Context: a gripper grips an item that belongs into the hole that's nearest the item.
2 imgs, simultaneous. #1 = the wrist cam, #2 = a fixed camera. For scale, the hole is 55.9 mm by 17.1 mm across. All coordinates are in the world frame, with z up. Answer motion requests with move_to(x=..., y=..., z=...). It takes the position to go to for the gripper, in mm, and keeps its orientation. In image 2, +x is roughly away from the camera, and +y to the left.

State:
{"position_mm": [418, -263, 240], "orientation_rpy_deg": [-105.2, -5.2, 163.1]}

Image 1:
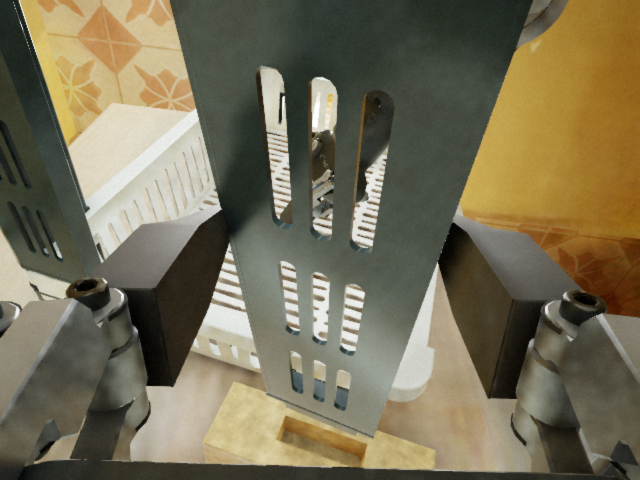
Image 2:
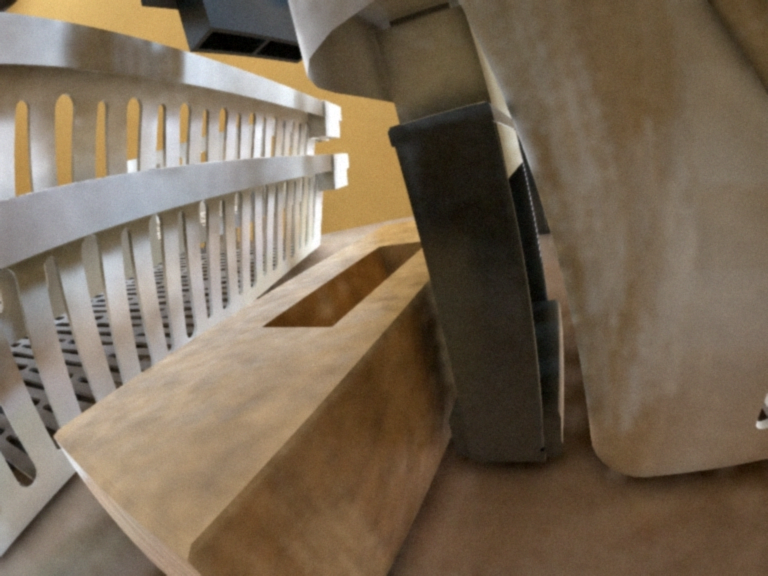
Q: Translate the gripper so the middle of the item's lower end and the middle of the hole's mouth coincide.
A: move_to(x=409, y=-274, z=177)
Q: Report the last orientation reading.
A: [-105.2, -5.2, 163.1]
